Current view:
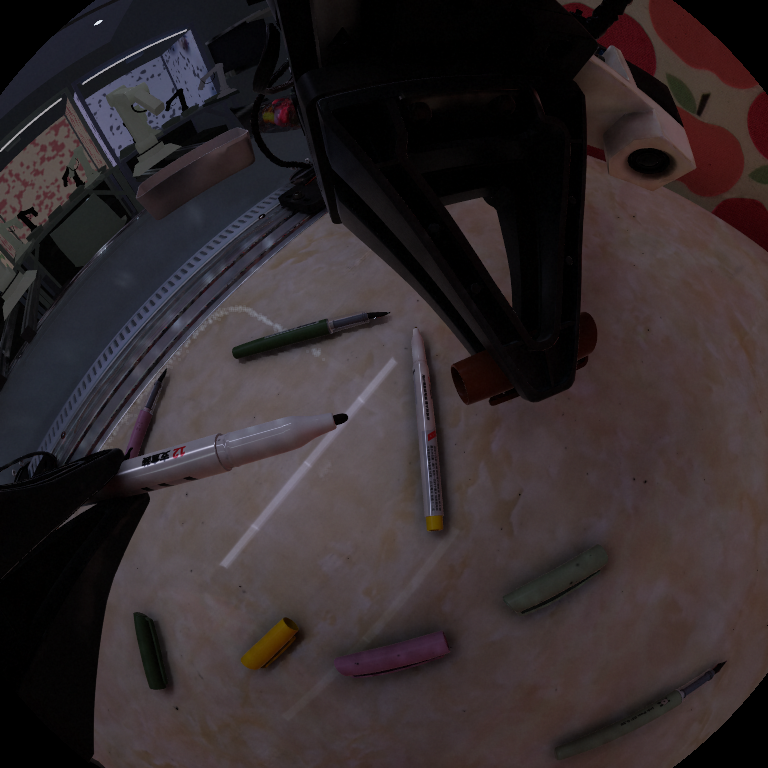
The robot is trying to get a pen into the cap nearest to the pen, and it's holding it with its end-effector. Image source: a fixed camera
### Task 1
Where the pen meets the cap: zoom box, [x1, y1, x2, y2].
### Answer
[210, 250, 500, 540]
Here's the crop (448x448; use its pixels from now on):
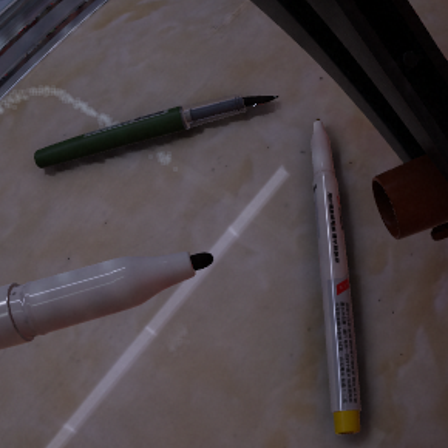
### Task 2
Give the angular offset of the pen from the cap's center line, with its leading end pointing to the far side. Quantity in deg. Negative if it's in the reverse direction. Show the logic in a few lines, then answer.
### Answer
If it were straight, the pen would be seen about 96° from end-on
It's seen about 93° from end-on
Its rear end leans 96 - 93 = 3° to the near side, so its leading end points to the far side
Final answer: +3
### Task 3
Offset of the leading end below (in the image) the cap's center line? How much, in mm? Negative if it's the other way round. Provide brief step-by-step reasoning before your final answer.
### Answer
Leading end at (213, 257), cap at (385, 208)
Gap along the axis ≈ 27.6 mm
Pushed straight in, it lands at (380, 192)
Its miss has a component of 16.6 px toward the top of the picture
Scale that way ≈ 6.39 px/mm
Offset = 16.6 / 6.39 = 2.6 mm
Final answer: -2.6
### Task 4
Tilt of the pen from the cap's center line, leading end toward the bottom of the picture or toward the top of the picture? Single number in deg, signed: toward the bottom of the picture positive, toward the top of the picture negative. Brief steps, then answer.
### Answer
Leading end at (213, 257)
30 mm back along its center line: (37, 308)
If it were straight, that would be at (46, 319)
The difference has a component of 13.0 px toward the top of the picture
At about 6.17 px/mm, that's 13.0 / 6.17 = 2.1 mm
Its rear end leans asin(2.1 / 30) = 4° that way, so its leading end points toward the bottom of the picture
Final answer: +4
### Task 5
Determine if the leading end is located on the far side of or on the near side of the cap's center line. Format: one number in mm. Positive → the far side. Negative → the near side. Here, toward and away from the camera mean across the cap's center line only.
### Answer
-0.7
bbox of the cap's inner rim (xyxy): [372, 180, 398, 236]
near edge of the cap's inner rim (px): (392, 206)
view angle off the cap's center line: 77 degrees
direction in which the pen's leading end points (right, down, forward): [0.96, -0.29, 0.08]
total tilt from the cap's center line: 5 degrees
